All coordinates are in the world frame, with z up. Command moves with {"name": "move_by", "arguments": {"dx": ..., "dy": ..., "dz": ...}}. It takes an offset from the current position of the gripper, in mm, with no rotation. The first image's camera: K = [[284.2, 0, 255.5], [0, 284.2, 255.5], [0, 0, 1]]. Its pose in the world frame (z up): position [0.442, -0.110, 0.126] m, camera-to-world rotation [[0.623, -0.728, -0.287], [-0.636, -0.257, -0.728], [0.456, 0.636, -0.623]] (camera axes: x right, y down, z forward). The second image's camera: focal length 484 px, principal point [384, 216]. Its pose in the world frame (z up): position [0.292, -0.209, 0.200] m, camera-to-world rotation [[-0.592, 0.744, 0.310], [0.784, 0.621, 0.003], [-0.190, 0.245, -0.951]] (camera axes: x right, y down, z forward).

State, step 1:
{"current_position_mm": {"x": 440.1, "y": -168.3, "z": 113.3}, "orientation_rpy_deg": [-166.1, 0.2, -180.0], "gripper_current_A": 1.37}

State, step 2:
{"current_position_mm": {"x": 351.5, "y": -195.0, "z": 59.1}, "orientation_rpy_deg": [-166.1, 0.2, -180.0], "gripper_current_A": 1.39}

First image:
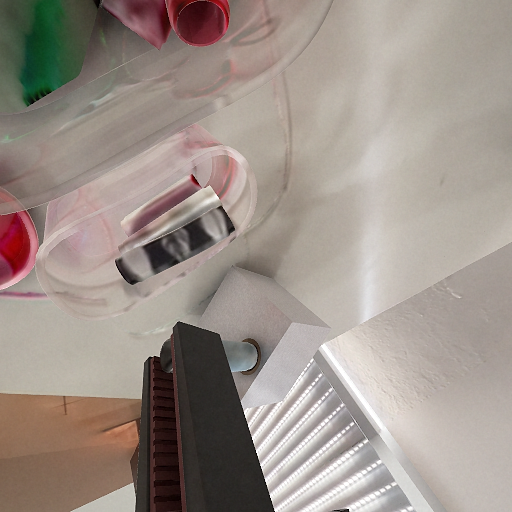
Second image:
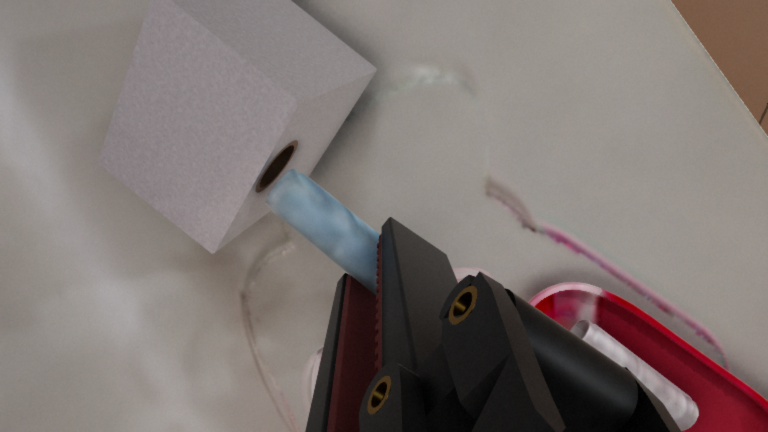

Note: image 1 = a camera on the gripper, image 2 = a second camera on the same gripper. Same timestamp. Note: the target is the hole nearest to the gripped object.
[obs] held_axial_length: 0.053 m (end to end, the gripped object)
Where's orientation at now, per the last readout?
[-166.1, 0.2, -180.0]
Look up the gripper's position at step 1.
{"x": 440.1, "y": -168.3, "z": 113.3}
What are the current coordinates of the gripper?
{"x": 351.5, "y": -195.0, "z": 59.1}
